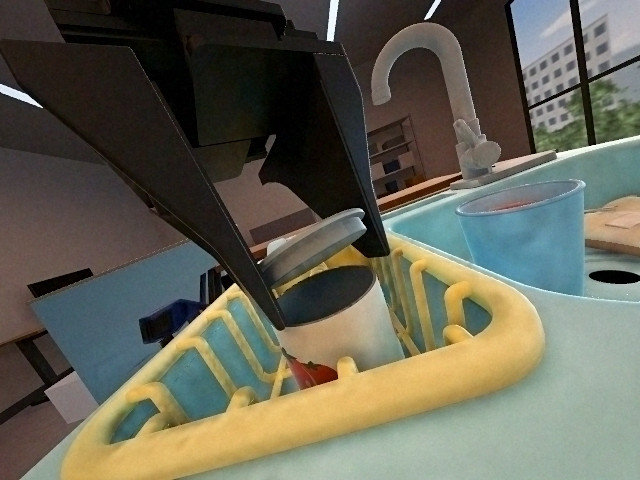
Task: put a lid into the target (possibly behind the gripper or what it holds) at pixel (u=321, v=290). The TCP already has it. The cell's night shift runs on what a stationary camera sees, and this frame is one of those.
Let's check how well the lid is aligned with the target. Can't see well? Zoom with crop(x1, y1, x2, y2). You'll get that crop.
crop(240, 180, 460, 400)
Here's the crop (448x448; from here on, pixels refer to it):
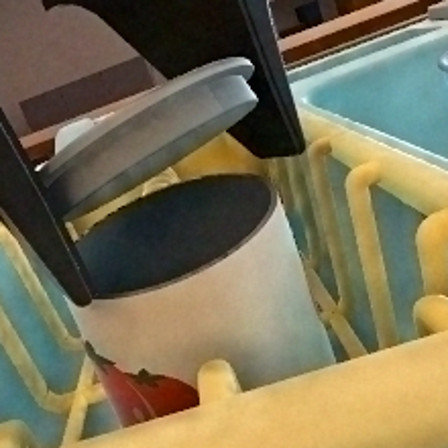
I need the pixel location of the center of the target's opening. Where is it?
[165, 224]
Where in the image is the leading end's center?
[161, 164]
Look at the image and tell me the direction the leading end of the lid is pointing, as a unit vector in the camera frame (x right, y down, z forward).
[0.52, 0.84, -0.17]
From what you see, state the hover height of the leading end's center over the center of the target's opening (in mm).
12
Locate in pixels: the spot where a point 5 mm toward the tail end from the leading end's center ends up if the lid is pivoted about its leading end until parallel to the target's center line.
[151, 139]
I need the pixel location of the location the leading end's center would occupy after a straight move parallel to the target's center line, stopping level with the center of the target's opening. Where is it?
[185, 224]
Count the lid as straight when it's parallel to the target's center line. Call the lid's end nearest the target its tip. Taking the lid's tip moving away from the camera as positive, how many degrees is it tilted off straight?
-20°
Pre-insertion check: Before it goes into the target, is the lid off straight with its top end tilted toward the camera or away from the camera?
Its top end is tilted 20° away from the camera.
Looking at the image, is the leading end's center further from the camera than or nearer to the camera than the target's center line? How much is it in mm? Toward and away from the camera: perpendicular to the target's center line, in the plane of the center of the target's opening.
3 mm nearer
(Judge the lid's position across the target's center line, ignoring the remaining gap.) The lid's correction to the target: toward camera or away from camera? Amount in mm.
Away from camera, 3 mm.
